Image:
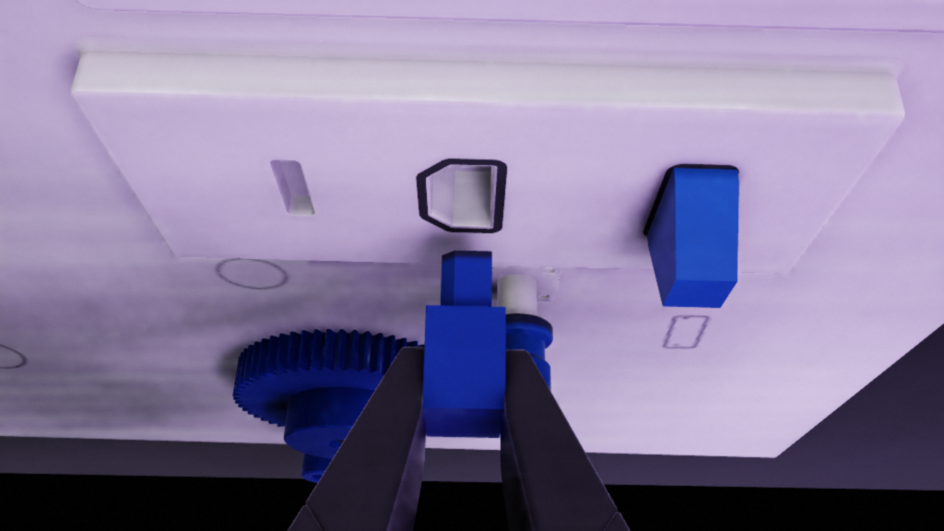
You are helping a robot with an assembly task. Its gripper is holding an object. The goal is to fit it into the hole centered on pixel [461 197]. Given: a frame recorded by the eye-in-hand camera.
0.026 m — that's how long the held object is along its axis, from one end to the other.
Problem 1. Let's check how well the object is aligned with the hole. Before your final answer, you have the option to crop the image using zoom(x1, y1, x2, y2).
zoom(240, 0, 670, 430)
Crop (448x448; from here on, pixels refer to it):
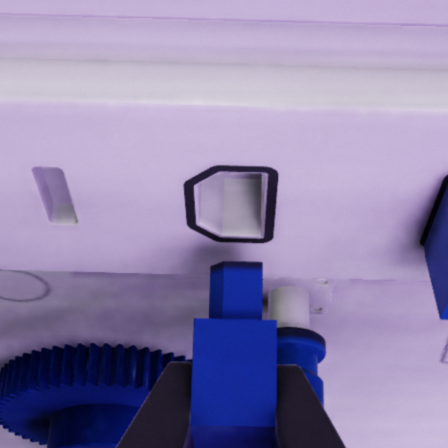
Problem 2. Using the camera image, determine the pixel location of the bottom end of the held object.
(235, 281)
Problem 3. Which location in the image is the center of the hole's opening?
(230, 206)
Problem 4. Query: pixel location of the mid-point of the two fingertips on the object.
(242, 374)
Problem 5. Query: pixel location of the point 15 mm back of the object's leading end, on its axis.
(234, 371)
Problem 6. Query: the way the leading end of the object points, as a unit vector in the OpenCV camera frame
[0.02, -0.92, 0.38]
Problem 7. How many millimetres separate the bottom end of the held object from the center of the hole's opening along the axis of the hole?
8.4 mm
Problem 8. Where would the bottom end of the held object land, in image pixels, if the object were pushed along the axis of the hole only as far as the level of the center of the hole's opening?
(237, 236)
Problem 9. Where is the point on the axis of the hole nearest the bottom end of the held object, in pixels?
(228, 253)
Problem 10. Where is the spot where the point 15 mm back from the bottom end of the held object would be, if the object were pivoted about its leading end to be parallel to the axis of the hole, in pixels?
(233, 368)
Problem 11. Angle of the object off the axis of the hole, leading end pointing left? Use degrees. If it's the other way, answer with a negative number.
+1
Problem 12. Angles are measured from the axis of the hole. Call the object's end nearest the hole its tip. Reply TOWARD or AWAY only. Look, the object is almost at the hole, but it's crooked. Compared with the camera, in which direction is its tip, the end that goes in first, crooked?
TOWARD
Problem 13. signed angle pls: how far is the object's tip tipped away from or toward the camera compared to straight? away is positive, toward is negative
-5°
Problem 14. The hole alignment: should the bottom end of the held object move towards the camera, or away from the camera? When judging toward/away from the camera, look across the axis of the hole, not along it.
towards
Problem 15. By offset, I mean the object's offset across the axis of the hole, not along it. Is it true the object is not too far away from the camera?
No
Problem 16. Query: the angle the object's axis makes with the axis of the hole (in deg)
5
